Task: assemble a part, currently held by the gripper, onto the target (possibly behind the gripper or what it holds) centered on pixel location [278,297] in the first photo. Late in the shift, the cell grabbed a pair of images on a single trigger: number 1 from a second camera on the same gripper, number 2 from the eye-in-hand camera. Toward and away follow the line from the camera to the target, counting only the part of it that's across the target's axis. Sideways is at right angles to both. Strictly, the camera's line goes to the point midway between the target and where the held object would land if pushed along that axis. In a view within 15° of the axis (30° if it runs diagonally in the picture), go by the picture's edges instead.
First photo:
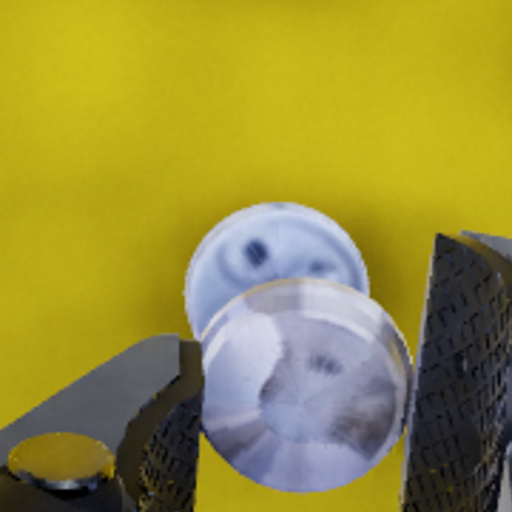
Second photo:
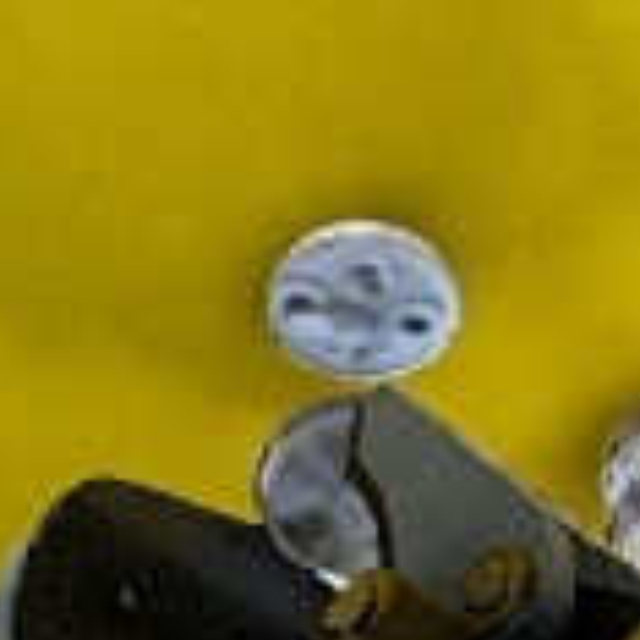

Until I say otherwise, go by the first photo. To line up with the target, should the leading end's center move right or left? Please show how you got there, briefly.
Leading end at (302, 377), target at (278, 297)
Gap along the axis ≈ 29.0 mm
Pushed straight on, it lands at (269, 304)
Its miss has a component of 10.7 px left
Scale that way ≈ 7.15 px/mm
Offset = 10.7 / 7.15 = 1.5 mm
Final answer: Right

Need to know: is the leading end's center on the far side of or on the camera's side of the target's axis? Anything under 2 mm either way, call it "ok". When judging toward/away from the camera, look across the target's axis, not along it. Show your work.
The first photo: leading end at (302, 377), target at (278, 297)
The second photo: leading end at (361, 474), target at (362, 317)
Let g be the gap along the axis, d the offset away from the first photo's camera, and s the offset to the right in the first photo
s ≈ -1.5 mm
In the first photo it looks 9.7 mm out along the axis: 0.32 g + 0.95 d + 0.01 s = 9.7
In the second photo it looks 19.2 mm out along the axis: 0.7 g - 0.17 d + 0.69 s = 19.2
Solving: g = 29.0 mm, d = 0.5 mm
Final answer: ok

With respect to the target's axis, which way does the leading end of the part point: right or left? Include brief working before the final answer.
Leading end at (302, 377)
10 mm back along its center line: (302, 418)
If it were straight, that would be at (316, 410)
The difference has a component of 16.2 px left
At about 9.11 px/mm, that's 16.2 / 9.11 = 1.8 mm
Its tail end leans asin(1.8 / 10) = 10° that way, so its leading end points right
Final answer: Right

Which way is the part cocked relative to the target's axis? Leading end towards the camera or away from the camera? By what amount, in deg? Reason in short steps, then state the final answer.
Leading end at (302, 377)
10 mm back along its center line: (302, 418)
If it were straight, that would be at (316, 410)
The difference has a component of 2.5 px away from the camera
At about 8.43 px/mm, that's 2.5 / 8.43 = 0.3 mm
Its tail end leans asin(0.3 / 10) = 2° that way, so its leading end points towards the camera
Final answer: 2° towards

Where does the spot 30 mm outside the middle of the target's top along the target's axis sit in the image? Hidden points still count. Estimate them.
(313, 373)

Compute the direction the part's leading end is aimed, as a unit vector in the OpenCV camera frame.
[0.03, -0.31, 0.95]

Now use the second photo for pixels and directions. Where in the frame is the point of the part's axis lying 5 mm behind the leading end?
(361, 501)

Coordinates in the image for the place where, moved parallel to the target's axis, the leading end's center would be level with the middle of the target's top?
(363, 308)
